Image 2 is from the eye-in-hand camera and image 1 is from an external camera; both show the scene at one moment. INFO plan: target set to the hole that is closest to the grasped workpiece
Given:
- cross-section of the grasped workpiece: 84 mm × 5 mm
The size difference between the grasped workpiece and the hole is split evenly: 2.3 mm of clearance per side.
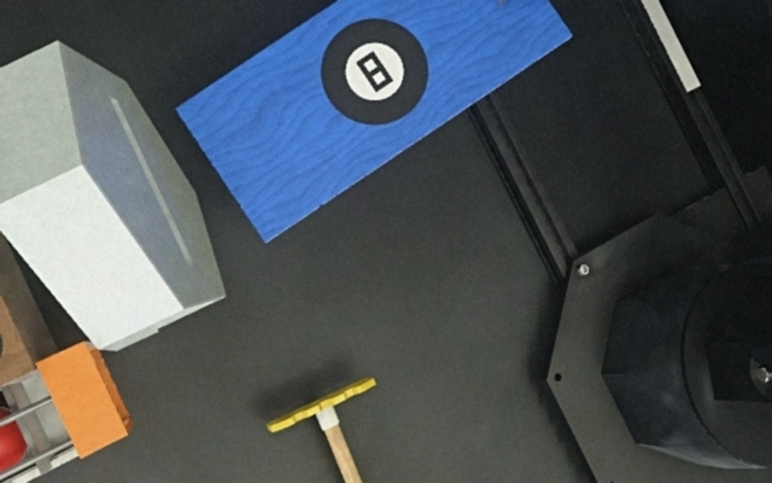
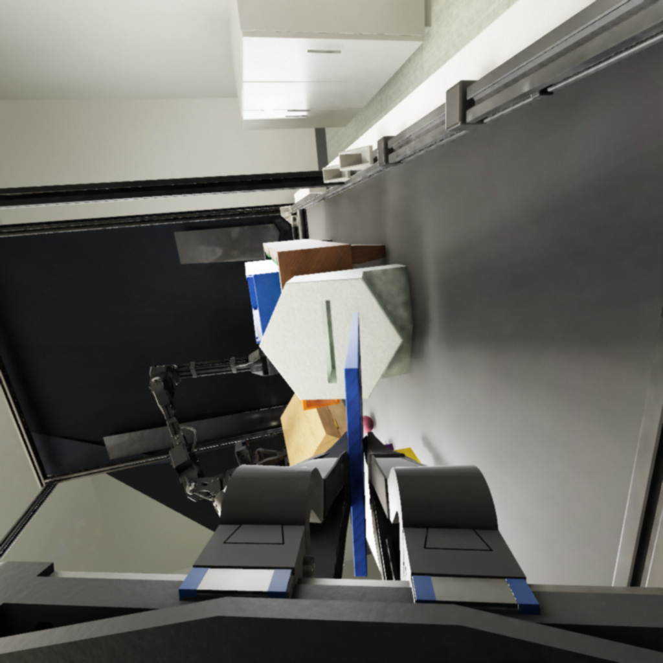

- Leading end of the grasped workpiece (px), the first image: [220, 176]
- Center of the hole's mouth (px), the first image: [152, 181]
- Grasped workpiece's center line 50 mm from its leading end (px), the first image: [300, 122]
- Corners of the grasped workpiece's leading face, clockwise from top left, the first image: [174, 108], [177, 110], [266, 243], [264, 242]
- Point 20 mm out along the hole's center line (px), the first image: [189, 163]
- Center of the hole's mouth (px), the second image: [328, 343]
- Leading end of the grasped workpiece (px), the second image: [357, 357]
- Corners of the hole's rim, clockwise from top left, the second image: [320, 300], [329, 299], [337, 382], [328, 383]
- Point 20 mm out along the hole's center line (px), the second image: [326, 350]
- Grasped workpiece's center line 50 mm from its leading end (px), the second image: [357, 371]
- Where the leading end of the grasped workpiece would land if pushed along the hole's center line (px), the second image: [358, 347]
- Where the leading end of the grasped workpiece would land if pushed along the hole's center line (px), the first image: [176, 196]
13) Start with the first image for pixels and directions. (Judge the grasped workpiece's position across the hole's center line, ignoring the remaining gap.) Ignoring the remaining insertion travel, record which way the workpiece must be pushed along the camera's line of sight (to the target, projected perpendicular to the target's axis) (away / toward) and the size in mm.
Toward, 27.7 mm
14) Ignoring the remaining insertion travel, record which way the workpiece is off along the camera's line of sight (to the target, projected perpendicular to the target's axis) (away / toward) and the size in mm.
Away, 27.7 mm
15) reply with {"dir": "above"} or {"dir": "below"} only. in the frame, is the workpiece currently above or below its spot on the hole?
{"dir": "below"}
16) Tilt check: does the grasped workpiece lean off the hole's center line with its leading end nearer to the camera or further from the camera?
Nearer
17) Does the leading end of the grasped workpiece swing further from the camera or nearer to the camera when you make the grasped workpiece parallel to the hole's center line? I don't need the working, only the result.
Further
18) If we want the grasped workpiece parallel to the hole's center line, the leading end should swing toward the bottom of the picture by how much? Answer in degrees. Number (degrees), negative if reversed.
-8
